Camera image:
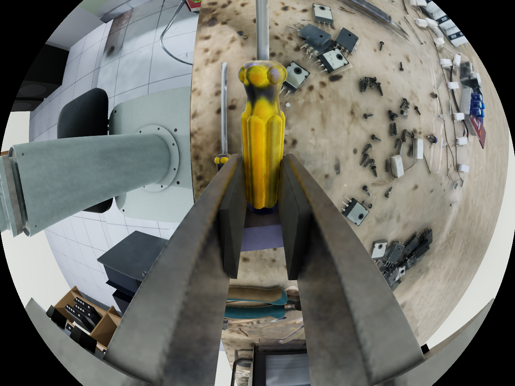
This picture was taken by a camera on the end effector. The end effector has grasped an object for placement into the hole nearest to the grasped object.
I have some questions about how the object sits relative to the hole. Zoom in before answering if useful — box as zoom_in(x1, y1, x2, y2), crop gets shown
zoom_in(150, 70, 340, 260)
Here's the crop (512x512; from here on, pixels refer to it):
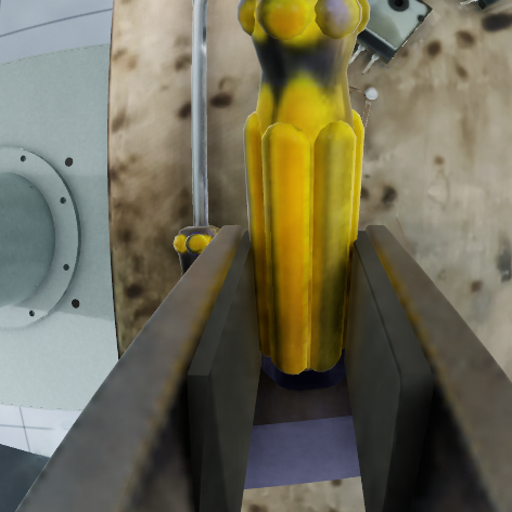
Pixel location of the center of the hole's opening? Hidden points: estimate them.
(306, 359)
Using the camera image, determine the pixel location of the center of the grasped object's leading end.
(302, 351)
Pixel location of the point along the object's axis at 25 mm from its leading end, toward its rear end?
(303, 247)
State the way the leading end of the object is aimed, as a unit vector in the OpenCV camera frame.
[0.01, 0.76, 0.65]
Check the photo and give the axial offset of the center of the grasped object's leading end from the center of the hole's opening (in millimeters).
4 mm
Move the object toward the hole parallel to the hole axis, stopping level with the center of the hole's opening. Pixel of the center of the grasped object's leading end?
(302, 364)
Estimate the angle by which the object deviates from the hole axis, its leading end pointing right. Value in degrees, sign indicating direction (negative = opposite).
-1
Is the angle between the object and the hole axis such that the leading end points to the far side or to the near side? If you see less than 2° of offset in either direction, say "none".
Far side
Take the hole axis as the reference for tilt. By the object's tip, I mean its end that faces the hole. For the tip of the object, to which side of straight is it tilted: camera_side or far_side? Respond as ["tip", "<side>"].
["tip", "far_side"]
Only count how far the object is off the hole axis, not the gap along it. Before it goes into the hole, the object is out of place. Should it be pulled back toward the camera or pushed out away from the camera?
Pushed out
